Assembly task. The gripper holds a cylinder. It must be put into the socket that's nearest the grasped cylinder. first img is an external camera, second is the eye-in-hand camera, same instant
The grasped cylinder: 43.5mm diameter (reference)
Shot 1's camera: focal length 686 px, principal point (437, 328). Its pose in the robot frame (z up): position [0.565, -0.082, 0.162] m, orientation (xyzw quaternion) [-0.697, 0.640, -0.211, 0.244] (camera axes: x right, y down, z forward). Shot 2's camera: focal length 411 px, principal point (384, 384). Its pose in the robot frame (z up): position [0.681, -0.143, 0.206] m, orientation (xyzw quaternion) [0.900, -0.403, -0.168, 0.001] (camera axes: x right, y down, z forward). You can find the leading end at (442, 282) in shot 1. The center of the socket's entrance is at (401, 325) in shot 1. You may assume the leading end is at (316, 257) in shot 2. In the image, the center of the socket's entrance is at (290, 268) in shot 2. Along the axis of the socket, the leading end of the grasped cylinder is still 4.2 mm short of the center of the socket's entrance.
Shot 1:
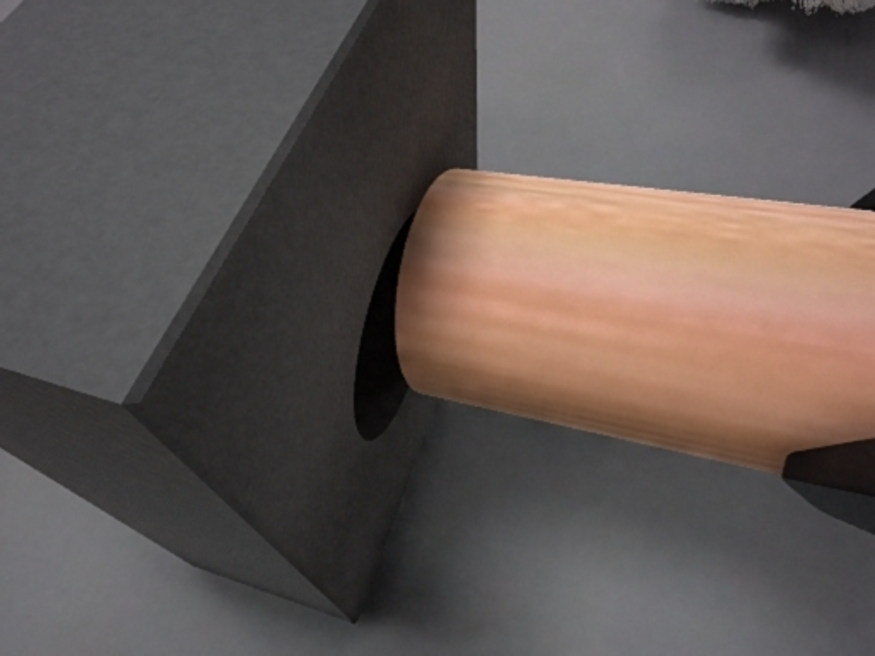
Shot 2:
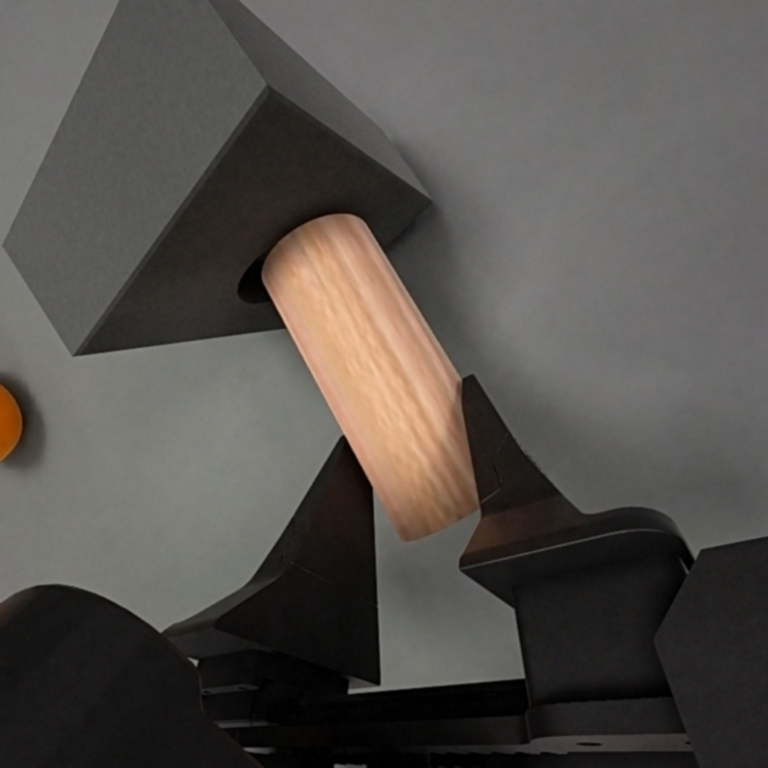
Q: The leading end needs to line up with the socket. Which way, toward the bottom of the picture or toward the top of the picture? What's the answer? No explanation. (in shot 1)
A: Down
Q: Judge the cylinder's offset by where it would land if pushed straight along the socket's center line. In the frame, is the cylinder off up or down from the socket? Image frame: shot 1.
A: up
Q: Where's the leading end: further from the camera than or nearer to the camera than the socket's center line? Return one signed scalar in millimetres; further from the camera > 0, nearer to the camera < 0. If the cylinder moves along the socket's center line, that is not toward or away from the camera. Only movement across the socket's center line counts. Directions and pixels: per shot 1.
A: +6.3
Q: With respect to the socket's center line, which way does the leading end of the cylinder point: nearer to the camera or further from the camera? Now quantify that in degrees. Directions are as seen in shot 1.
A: 8° further
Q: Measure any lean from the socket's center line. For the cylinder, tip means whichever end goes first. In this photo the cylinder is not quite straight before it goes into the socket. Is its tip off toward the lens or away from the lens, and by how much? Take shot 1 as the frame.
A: Away from the lens, 8°
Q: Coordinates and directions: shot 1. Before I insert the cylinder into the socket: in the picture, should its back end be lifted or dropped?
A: Dropped
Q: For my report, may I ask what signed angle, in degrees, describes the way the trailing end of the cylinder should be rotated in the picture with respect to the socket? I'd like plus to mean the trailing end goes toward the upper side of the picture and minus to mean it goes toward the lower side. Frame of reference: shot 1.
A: -4°
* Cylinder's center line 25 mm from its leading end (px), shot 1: (570, 303)
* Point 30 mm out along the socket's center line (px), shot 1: (560, 365)
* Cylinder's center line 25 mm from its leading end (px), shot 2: (348, 312)
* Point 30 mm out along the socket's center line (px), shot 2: (333, 332)
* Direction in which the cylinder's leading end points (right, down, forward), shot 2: [-0.49, -0.85, 0.19]
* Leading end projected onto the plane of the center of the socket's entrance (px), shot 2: (310, 248)
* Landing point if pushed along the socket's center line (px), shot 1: (422, 277)
